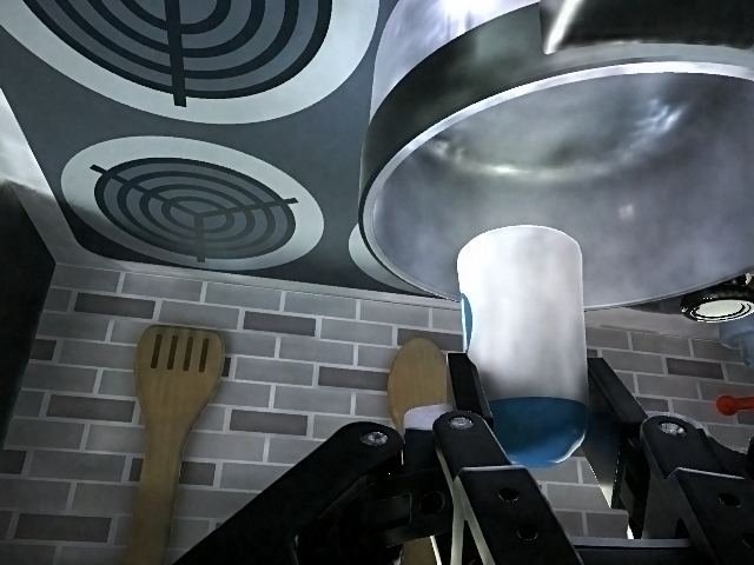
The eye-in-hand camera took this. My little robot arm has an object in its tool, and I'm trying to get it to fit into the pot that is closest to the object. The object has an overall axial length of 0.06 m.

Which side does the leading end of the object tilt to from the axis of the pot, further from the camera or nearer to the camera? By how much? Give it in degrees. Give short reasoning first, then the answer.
If it were straight, the object would be seen about 63° from end-on
It's seen about 63° from end-on
Its back end leans 63 - 63 = 0°
Answer: 0°
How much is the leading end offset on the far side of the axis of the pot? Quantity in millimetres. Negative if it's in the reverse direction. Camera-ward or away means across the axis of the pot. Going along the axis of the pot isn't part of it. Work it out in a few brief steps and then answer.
Leading end at [517, 250], pot at [585, 229]
Gap along the axis ≈ 1.4 mm
Pushed straight in, it lands at [517, 246]
Its miss has a component of 9.7 px further from the camera
Scale that way ≈ 1.7 px/mm
Offset = 9.7 / 1.7 = 5.7 mm
Answer: 5.7
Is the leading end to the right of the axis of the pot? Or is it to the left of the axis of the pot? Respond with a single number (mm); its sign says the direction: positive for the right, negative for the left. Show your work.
Leading end at [517, 250], pot at [585, 229]
Gap along the axis ≈ 1.4 mm
Pushed straight in, it lands at [517, 246]
Its miss has a component of 70.0 px to the left
Scale that way ≈ 3.73 px/mm
Offset = 70.0 / 3.73 = 18.8 mm
Answer: -18.8
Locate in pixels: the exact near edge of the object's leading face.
[511, 222]
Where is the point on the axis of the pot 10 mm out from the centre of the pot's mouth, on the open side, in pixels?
[589, 262]
